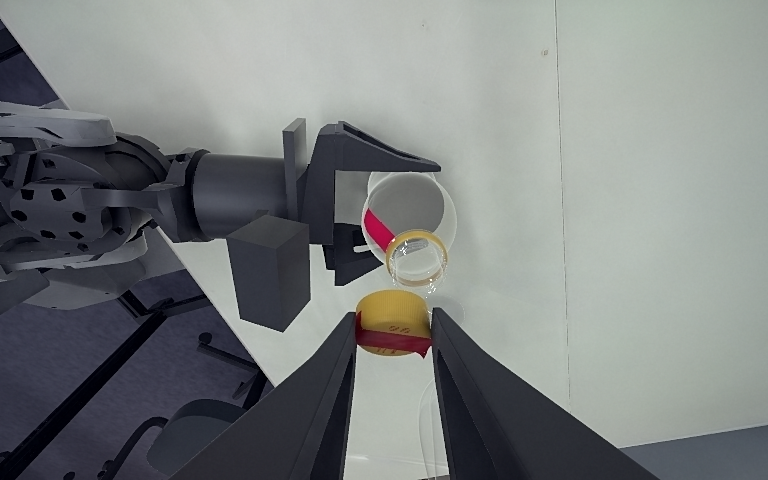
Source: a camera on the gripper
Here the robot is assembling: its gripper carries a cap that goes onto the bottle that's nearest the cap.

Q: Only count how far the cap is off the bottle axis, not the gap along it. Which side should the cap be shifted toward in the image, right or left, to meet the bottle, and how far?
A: Right, 14 mm

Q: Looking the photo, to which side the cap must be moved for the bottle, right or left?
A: Right

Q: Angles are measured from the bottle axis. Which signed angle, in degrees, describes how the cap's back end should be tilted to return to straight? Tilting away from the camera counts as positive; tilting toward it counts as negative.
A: -16°

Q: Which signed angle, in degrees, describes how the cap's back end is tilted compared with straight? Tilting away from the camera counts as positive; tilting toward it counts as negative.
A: +16°

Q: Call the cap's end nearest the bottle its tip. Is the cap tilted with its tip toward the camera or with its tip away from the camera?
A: It's tilted 16° with its tip toward the camera.

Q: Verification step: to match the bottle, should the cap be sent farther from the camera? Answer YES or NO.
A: NO

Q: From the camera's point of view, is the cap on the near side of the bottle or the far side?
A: The far side.

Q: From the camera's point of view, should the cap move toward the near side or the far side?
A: Toward the near side.
